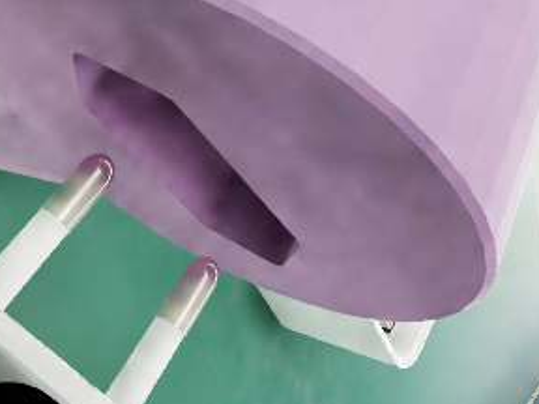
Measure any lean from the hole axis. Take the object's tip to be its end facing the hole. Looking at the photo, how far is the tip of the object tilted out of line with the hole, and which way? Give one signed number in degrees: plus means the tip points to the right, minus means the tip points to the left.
5°
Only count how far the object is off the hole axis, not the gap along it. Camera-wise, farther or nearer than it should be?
Farther
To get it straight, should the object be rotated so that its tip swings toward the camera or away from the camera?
Toward the camera
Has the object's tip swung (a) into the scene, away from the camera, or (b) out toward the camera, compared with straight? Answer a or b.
a
